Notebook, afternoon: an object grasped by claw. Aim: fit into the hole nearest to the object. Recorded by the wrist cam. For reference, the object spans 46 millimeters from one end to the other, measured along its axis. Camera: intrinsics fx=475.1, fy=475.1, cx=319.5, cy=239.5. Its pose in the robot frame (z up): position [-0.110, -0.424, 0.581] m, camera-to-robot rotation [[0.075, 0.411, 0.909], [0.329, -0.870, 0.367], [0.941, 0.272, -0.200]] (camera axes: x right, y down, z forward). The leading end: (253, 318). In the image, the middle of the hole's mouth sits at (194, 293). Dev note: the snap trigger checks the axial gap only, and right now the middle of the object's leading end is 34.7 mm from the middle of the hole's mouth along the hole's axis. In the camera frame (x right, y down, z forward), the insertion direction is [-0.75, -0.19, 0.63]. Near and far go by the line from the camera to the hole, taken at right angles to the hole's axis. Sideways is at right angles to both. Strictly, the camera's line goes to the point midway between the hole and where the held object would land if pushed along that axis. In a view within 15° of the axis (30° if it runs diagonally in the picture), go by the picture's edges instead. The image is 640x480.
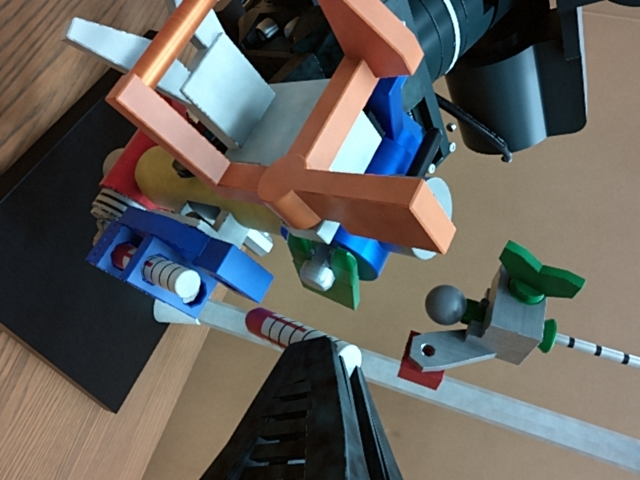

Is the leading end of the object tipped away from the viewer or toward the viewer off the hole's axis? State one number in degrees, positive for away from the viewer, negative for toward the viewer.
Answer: +11.7

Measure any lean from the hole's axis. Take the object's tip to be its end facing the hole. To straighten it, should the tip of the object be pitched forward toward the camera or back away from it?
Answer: The tip should be pitched forward toward the camera.

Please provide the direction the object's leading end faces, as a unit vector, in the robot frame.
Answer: [0.61, 0.17, -0.78]

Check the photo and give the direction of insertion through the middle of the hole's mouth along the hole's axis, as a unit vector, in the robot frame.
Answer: [0.44, 0.15, -0.89]

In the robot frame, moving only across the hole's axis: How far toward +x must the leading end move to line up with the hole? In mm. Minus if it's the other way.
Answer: +2

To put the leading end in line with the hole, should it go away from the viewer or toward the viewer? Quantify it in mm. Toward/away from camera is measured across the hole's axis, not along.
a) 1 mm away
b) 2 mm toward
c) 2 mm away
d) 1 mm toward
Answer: c

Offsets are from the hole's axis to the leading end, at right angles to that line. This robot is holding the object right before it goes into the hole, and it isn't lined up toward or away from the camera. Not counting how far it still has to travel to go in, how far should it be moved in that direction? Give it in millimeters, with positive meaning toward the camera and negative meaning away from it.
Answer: -2 mm

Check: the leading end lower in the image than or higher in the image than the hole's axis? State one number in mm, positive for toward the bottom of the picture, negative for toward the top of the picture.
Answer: 0

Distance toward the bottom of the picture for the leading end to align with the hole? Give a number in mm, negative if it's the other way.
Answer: 0

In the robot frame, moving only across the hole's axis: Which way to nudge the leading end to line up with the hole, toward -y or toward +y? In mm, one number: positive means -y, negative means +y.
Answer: 0

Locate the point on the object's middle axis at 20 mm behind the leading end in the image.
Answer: (288, 335)

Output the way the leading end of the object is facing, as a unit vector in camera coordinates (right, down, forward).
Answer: [-0.63, -0.11, 0.77]

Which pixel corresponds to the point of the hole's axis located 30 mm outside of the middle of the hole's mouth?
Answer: (247, 316)

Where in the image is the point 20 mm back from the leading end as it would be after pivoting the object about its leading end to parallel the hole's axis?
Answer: (298, 338)

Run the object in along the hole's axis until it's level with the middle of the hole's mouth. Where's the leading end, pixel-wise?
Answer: (191, 291)
